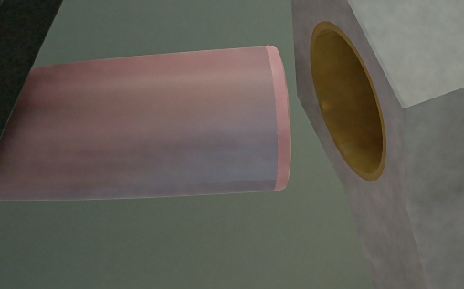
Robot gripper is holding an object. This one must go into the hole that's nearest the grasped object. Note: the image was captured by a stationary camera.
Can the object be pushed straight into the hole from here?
No. Swing the object's back end 18° down in the image and 10° closer to the camera, pivoting on its leading end. Shift the object 0.6 mm down in the image. Then guide it straight in.
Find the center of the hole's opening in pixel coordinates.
(347, 101)
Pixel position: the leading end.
(285, 120)
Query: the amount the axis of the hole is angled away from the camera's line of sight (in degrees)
69°
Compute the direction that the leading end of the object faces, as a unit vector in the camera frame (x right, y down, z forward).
[0.98, -0.03, 0.17]
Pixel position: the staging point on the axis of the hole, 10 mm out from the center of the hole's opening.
(301, 118)
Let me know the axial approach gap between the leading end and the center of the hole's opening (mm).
13.2 mm
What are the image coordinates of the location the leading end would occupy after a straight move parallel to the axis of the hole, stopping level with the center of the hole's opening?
(346, 98)
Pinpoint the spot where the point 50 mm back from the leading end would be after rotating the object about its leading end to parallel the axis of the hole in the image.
(46, 204)
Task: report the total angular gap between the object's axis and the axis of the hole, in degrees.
21°
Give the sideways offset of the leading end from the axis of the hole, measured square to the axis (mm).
0.6 mm
